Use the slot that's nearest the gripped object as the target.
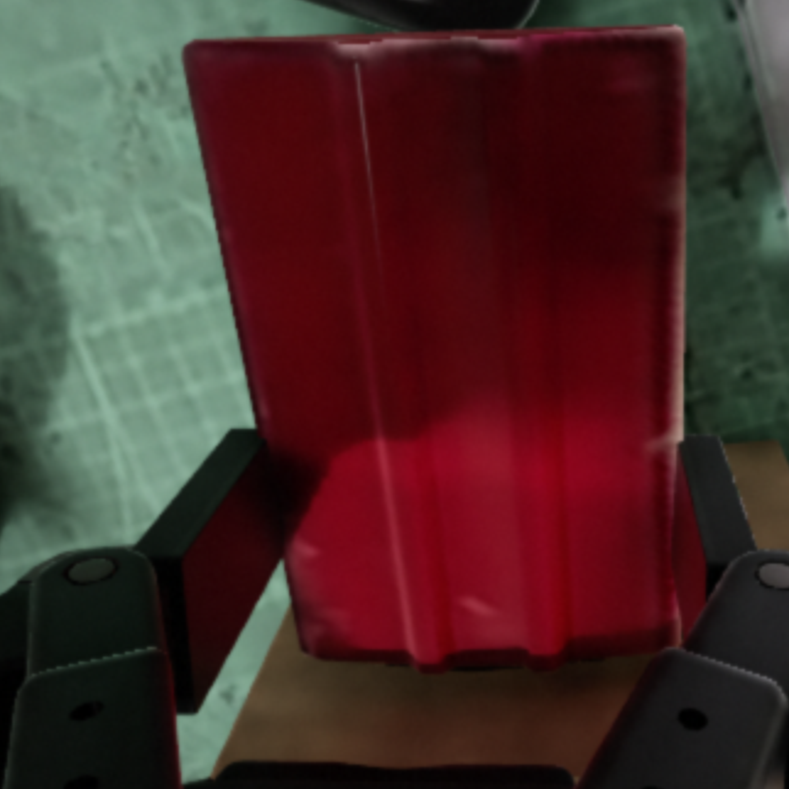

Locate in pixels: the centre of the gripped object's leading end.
(490, 662)

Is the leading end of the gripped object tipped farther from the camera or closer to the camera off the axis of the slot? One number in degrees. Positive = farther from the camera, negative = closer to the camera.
11.5

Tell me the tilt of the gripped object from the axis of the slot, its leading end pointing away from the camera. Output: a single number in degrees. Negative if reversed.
11.5

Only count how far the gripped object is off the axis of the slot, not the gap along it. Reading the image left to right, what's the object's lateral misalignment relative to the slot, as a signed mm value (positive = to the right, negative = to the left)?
-8.0 mm

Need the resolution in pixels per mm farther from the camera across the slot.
3.7

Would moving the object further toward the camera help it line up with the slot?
No

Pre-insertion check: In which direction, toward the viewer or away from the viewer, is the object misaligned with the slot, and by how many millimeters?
Toward the viewer, 6.1 mm

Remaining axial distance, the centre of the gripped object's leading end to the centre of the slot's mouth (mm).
4.0 mm

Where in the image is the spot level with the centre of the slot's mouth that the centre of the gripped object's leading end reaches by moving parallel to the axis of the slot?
(493, 683)

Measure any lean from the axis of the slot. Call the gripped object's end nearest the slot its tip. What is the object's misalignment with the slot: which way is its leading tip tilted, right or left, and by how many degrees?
Left, 2.2 degrees

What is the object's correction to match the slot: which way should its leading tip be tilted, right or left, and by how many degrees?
Right, 2.2 degrees

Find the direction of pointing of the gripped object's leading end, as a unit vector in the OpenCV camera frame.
[0.03, 0.91, 0.41]

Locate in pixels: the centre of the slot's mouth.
(537, 651)
